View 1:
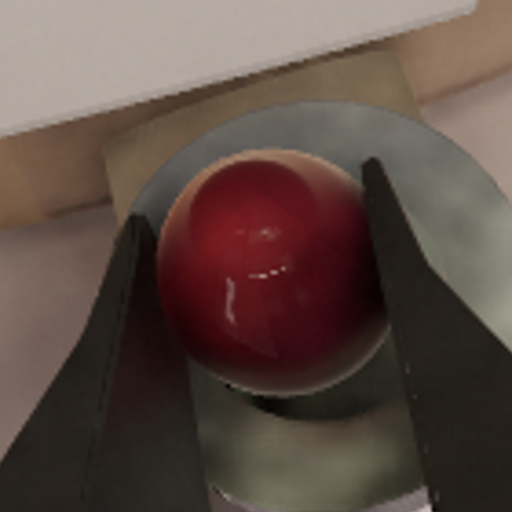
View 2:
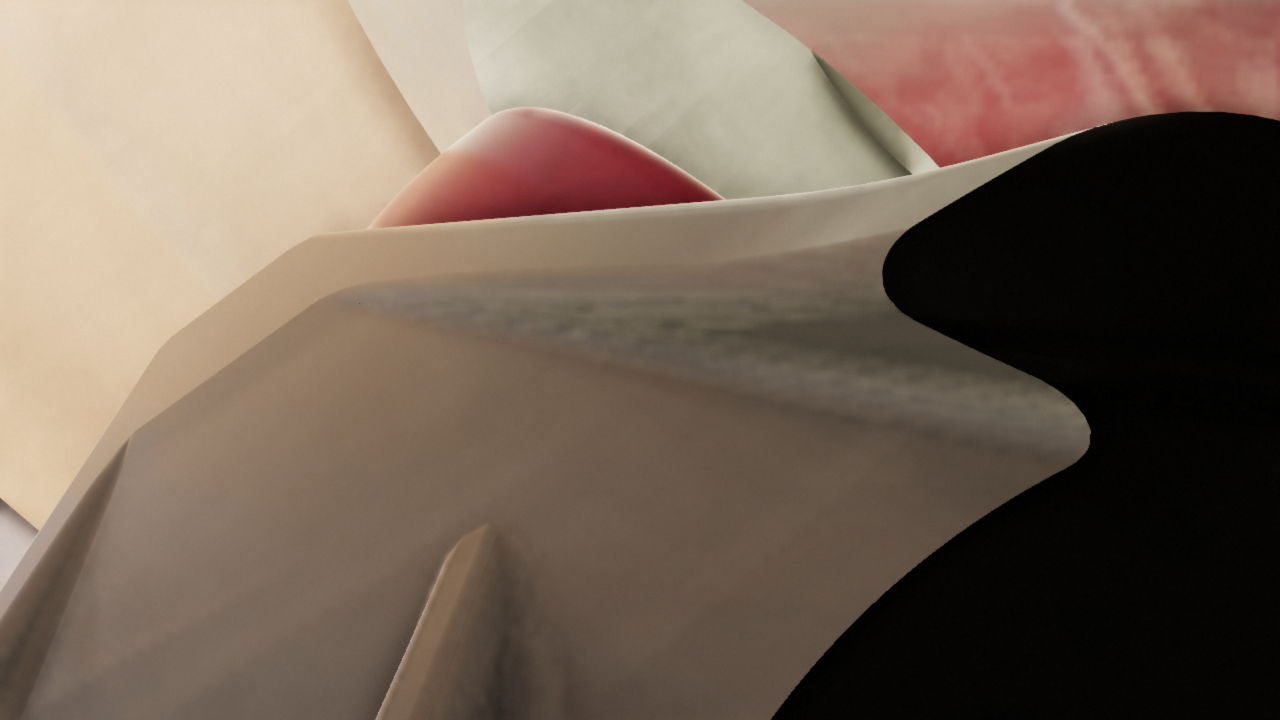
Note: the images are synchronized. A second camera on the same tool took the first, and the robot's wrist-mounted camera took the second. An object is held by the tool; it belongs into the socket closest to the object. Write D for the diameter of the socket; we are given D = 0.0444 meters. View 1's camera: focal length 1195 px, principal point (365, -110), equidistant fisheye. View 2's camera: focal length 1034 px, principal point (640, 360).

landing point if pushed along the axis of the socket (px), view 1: (285, 287)
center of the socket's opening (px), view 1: (317, 296)

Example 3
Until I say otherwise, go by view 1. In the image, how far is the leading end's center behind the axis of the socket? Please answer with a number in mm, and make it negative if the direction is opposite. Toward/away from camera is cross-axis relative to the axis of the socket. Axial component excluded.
+3.3

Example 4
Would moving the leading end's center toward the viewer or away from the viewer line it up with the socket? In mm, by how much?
3.3 mm toward
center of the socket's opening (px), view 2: (746, 295)

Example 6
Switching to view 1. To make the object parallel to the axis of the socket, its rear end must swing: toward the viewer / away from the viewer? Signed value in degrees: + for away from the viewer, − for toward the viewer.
0
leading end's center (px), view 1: (284, 284)
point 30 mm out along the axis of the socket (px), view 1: (303, 245)
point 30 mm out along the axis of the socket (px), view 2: (329, 710)
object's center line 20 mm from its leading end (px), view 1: (269, 252)

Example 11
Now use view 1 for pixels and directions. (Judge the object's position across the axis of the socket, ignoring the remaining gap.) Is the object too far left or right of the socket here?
left

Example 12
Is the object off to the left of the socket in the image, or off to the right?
It's off to the left.
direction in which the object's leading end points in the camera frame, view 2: [0.68, -0.70, 0.22]
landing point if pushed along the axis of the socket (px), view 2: (753, 345)
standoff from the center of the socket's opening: 1.4 mm

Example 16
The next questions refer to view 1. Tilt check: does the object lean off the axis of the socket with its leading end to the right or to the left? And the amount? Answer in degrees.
2° right

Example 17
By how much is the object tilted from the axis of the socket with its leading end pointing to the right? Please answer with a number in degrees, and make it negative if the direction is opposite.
+2
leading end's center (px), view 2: (737, 361)

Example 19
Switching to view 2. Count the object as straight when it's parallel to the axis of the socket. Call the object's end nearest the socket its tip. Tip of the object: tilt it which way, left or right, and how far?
2° to the right
